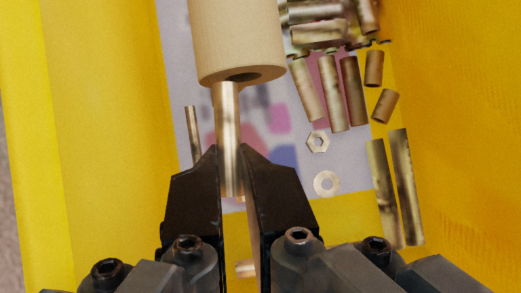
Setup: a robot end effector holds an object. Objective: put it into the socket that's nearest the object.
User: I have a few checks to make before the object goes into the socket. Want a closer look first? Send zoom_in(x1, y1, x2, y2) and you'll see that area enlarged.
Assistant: zoom_in(150, 40, 290, 180)
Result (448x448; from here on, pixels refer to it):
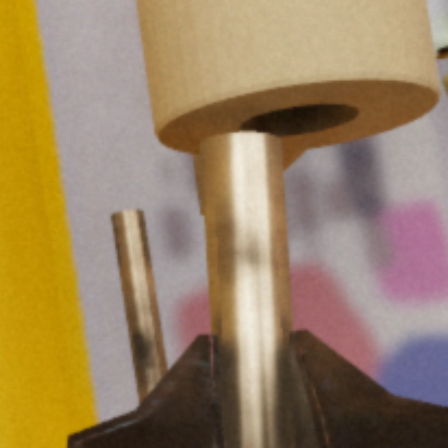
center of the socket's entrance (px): (299, 120)
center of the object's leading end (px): (240, 142)
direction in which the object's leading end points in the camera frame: [-0.07, -0.99, 0.08]
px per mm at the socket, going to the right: 9.3
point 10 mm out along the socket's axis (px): (312, 212)
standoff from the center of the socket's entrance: 2.4 mm
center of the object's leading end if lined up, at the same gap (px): (302, 142)
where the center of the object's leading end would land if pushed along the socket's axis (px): (237, 119)
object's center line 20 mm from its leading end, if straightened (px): (268, 333)
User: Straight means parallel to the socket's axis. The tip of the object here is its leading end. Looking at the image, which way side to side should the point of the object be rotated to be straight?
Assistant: Left
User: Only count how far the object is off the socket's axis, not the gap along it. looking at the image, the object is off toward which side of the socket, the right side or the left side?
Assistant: the left side
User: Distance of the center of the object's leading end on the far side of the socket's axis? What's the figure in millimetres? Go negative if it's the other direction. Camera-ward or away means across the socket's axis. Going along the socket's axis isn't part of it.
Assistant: -4.6
